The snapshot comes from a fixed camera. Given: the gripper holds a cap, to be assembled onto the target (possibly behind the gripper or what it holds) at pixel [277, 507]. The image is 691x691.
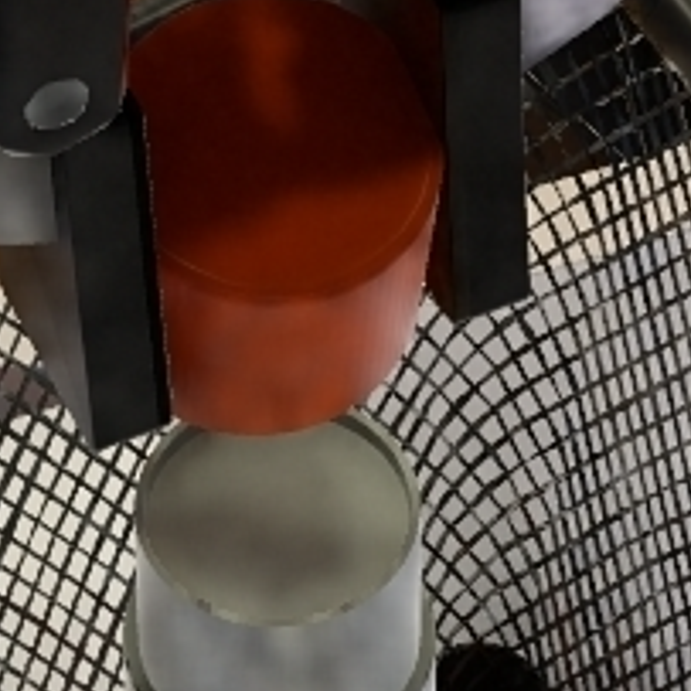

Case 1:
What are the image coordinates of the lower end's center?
[250, 281]
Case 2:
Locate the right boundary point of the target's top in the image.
[421, 504]
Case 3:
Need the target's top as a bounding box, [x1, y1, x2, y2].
[133, 390, 420, 627]
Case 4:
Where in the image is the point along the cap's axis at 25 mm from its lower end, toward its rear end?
[270, 142]
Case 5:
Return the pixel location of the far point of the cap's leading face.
[250, 129]
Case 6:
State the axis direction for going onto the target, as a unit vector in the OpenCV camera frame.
[0.02, 0.54, 0.84]
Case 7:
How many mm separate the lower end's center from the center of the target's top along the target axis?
25 mm
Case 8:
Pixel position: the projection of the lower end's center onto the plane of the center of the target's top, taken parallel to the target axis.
[254, 457]
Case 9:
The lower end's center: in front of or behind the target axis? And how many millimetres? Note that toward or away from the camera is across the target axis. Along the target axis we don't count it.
Behind, 5 mm
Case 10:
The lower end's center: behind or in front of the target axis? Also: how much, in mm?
Behind, 5 mm
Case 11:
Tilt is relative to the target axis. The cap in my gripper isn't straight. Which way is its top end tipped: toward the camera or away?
Toward the camera.
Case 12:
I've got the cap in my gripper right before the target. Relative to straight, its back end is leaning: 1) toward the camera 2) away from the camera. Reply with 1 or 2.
1
